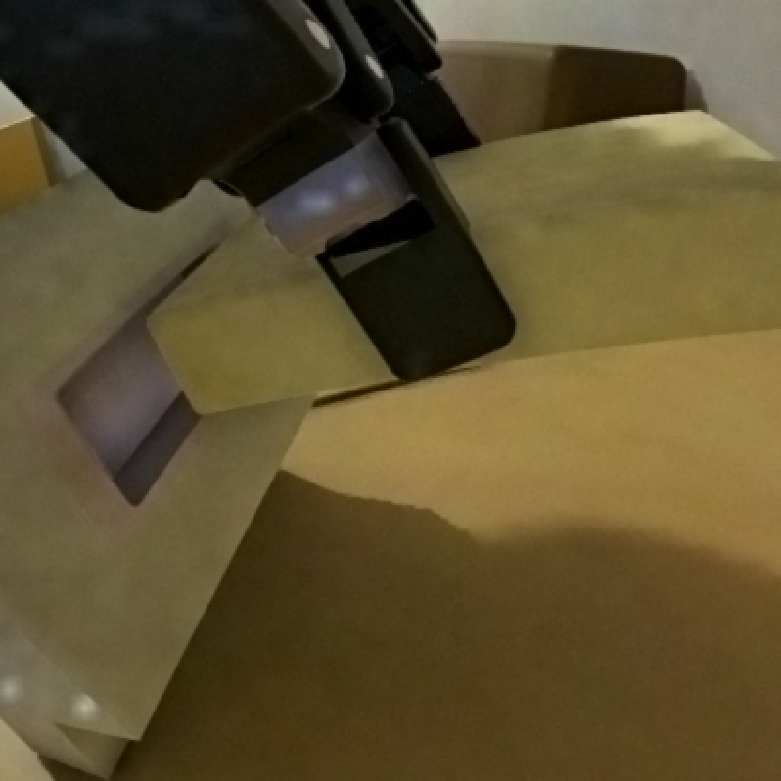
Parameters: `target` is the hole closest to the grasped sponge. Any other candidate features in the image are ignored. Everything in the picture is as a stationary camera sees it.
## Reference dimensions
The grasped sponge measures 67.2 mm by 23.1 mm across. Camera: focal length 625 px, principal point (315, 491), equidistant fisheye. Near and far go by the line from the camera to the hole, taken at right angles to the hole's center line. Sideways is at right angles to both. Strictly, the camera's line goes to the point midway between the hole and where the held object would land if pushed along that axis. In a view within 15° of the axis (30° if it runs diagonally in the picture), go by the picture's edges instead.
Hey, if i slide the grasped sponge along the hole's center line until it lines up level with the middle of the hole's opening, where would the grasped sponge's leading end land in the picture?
(202, 304)
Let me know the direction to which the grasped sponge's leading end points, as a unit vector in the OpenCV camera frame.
[-0.89, 0.09, 0.44]
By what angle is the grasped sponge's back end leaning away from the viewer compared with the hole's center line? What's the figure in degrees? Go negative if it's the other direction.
2
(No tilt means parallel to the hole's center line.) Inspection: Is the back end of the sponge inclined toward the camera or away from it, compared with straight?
The back end is inclined 2° away from the camera.
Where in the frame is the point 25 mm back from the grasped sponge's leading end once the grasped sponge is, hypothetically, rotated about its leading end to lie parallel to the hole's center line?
(326, 262)
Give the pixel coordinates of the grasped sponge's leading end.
(231, 294)
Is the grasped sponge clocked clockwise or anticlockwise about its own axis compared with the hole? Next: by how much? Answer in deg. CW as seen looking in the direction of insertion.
anticlockwise, 1 degree
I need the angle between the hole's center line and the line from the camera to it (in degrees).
52 degrees
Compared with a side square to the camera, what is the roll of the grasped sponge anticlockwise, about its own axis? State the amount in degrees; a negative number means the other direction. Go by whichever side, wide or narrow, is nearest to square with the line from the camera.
18
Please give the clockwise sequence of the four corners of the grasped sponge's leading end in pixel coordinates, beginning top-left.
(139, 321), (261, 204), (293, 277), (194, 419)
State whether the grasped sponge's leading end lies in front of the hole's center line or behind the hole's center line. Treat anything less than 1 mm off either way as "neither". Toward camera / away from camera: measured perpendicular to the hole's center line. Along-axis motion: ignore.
behind
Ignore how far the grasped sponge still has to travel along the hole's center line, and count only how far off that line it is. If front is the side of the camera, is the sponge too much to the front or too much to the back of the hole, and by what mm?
Too much to the back, 13.5 mm.
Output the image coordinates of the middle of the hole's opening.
(181, 353)
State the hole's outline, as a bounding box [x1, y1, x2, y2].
[51, 239, 266, 511]
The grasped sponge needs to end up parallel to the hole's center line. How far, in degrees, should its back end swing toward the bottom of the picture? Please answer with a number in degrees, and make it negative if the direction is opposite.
-3
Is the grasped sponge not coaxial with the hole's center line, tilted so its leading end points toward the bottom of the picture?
no
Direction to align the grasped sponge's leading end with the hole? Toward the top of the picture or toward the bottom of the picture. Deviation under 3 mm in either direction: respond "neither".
down
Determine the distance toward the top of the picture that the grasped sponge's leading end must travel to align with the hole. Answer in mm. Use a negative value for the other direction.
-9.0
